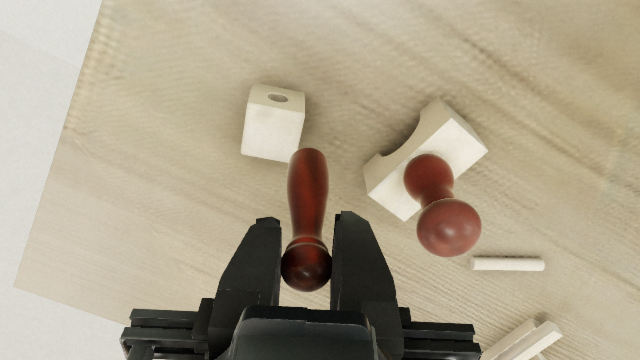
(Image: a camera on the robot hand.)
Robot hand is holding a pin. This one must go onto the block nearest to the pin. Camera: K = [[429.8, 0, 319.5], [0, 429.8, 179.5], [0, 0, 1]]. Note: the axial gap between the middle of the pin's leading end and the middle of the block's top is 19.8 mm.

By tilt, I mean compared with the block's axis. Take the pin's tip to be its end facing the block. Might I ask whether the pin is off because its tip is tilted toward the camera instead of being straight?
Yes
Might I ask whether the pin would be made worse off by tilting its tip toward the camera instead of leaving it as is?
Yes
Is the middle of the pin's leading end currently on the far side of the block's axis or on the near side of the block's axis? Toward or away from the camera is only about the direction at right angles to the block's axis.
far side
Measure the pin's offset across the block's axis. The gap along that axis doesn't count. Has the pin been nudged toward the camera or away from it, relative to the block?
Away from it
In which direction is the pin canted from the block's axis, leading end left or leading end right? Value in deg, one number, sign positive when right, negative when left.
-1
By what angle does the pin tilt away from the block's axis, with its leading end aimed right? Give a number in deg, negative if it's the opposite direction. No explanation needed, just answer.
-1
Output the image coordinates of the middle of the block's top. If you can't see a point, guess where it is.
(271, 135)
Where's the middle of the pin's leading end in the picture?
(308, 162)
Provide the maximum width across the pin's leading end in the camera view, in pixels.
38
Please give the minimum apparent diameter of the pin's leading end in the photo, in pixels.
31
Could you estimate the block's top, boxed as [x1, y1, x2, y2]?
[240, 102, 305, 165]
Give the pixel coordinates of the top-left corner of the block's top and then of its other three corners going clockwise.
(247, 102), (305, 114), (294, 165), (240, 155)
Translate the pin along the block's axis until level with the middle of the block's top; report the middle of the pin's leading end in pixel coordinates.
(308, 143)
